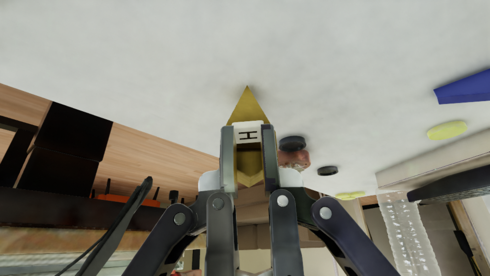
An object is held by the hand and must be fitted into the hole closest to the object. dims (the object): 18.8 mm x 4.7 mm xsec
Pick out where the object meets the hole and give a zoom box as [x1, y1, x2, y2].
[210, 80, 310, 180]
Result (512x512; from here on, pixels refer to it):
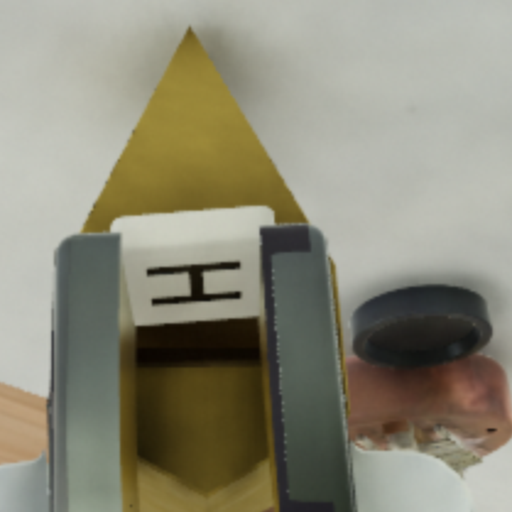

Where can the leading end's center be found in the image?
[199, 307]

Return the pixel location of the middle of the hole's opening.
[201, 336]

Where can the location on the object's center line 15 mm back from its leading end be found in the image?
[194, 244]

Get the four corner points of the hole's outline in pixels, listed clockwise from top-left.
[119, 312], [281, 311], [285, 360], [119, 362]

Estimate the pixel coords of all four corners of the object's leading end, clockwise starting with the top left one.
[125, 297], [271, 285], [274, 318], [127, 329]

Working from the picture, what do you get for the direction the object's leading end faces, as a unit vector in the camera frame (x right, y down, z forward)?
[0.06, 0.50, 0.86]

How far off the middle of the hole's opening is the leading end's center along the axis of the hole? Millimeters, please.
1.4 mm

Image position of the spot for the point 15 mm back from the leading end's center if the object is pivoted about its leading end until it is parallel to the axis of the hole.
[204, 249]

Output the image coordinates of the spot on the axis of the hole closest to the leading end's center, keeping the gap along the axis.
[201, 331]

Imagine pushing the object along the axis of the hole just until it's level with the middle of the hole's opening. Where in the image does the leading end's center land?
[199, 312]

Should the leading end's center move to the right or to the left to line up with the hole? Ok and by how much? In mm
Right, 0.6 mm

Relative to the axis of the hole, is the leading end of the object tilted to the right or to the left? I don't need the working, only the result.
Right

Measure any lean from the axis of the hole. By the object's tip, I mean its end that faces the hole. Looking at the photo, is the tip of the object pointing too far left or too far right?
It's pointing too far right.

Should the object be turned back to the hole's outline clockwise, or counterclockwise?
clockwise

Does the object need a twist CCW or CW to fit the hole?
It needs a 1.9° twist CW.

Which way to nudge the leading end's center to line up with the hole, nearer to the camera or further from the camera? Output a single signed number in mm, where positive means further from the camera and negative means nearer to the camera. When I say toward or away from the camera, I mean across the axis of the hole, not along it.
-3.4

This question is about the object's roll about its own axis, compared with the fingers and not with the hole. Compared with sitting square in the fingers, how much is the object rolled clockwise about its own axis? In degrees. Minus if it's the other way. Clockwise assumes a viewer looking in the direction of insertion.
-1.5

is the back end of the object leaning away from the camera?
yes
